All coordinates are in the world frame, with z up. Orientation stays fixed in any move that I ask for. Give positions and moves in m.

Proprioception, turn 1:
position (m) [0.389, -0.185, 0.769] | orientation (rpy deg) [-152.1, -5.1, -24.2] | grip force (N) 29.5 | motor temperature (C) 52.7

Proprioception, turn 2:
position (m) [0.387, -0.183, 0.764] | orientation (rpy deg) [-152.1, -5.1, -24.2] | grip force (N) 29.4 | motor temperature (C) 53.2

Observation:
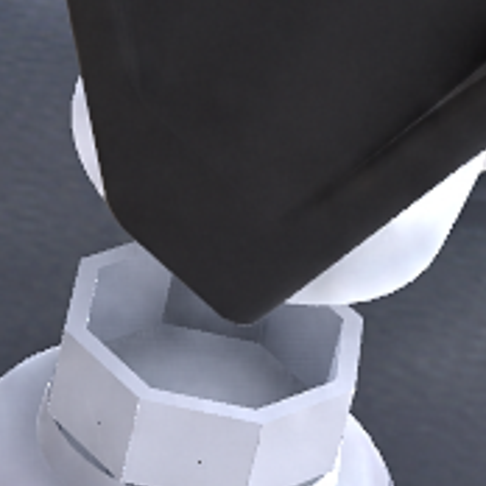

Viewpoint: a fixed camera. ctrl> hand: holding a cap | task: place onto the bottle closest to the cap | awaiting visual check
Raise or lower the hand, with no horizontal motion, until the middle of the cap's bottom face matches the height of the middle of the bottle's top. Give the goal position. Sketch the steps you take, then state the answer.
Now at [0.387, -0.183, 0.764]
Move by [0.000, 0.000, -0.012]
x: 0.387 + 0.000 = 0.387
y: -0.183 + 0.000 = -0.183
z: 0.764 - 0.012 = 0.752
Answer: [0.387, -0.183, 0.752]
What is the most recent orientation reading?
[-152.1, -5.1, -24.2]
